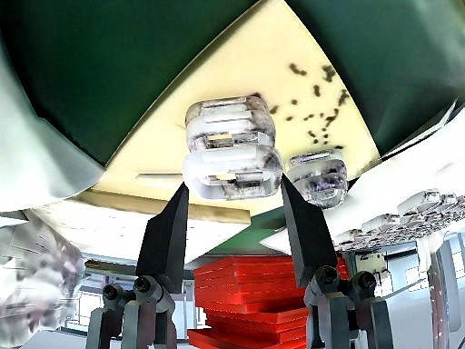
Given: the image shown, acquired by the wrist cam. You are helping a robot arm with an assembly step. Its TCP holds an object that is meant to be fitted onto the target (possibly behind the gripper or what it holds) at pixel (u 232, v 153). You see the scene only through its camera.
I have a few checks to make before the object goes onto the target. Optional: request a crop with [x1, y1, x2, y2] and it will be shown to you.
[120, 80, 290, 250]
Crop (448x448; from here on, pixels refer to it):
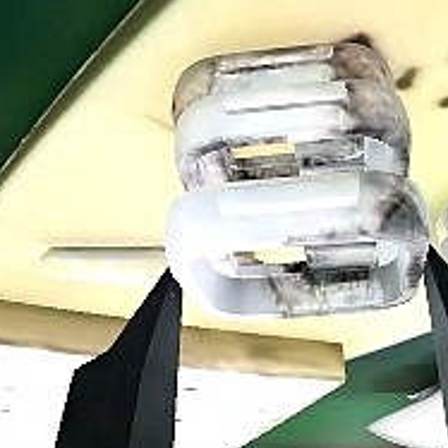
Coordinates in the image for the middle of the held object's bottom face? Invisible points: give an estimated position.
x=299, y=231
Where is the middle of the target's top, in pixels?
x=297, y=192
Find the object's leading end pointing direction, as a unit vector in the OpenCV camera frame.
[-0.04, -0.90, 0.42]
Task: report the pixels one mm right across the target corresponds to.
4.7
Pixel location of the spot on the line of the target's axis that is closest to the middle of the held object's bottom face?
x=299, y=233
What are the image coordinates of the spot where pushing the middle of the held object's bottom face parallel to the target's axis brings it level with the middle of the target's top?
x=297, y=190
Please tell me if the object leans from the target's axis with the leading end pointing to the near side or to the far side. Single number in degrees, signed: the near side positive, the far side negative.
4
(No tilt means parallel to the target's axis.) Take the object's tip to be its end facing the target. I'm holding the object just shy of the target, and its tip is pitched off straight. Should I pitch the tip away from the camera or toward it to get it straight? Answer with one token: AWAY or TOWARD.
AWAY
